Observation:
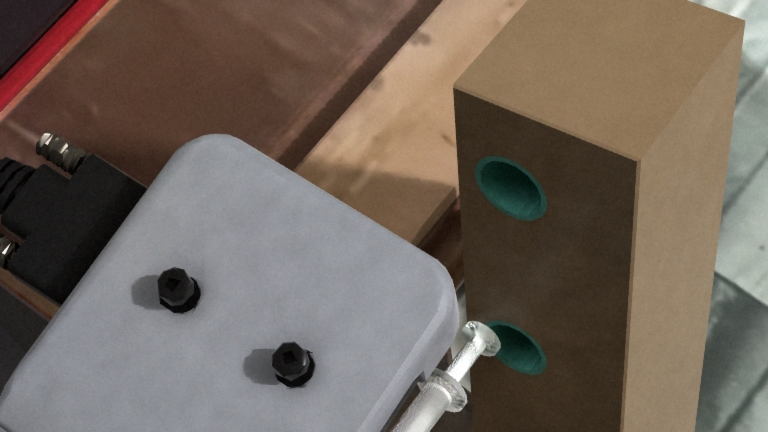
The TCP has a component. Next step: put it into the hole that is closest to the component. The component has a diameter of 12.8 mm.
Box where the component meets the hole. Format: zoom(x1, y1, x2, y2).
zoom(390, 202, 620, 432)
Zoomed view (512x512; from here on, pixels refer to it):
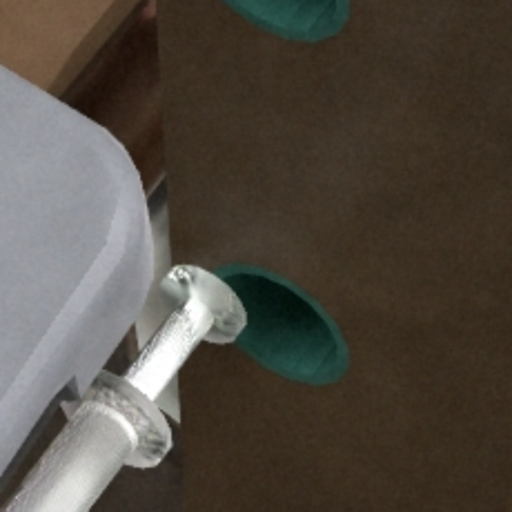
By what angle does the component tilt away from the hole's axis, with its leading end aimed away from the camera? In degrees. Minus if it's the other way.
0.8
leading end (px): (206, 299)
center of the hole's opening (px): (276, 324)
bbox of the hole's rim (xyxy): [217, 273, 337, 374]
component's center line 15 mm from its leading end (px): (130, 397)
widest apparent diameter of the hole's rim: 140 px
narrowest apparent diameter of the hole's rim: 71 px
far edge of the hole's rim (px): (254, 352)
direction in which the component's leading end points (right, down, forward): [0.56, -0.64, 0.53]
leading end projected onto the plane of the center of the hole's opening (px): (213, 289)
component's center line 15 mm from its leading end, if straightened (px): (130, 398)
